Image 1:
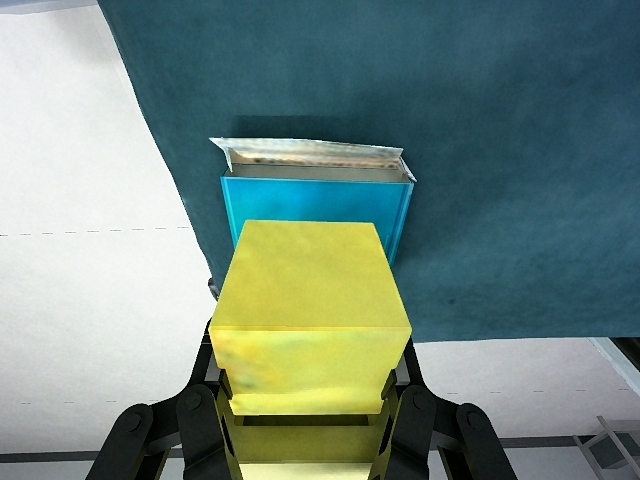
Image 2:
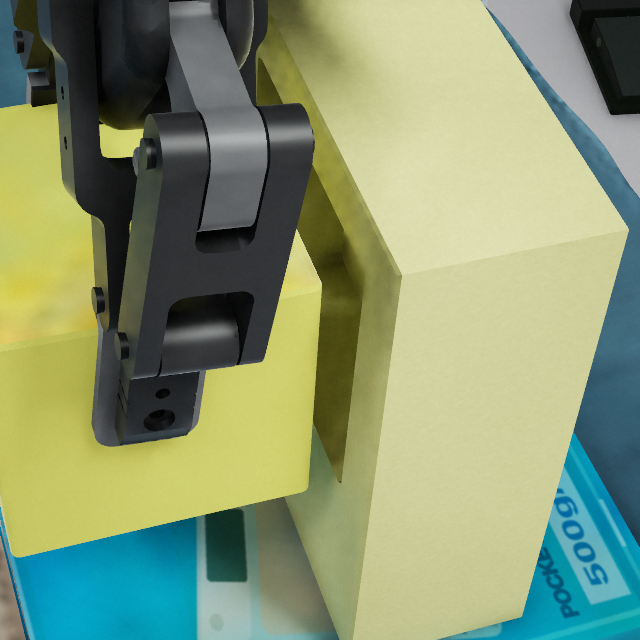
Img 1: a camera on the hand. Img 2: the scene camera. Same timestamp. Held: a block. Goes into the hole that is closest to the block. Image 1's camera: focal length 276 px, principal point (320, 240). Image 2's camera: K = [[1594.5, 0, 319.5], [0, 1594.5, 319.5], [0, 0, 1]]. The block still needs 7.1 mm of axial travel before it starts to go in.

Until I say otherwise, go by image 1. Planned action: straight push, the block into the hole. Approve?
Yes. It's lined up and straight, so guide it straight in.
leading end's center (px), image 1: (307, 350)
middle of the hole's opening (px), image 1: (308, 357)
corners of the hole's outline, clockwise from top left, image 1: (256, 308), (360, 310), (378, 425), (232, 426)
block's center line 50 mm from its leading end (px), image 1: (310, 292)
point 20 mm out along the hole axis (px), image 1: (308, 339)
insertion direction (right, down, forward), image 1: [-0.04, 0.79, 0.61]
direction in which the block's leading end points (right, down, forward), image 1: [-0.05, 0.81, 0.59]
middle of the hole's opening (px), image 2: (300, 272)
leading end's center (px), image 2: (271, 280)
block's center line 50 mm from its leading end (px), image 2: (56, 325)
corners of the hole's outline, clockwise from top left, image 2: (258, 52), (365, 274), (341, 489), (250, 272)
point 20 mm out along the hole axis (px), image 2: (216, 289)
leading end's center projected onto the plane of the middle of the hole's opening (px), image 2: (300, 274)
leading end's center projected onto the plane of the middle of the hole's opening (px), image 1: (307, 357)
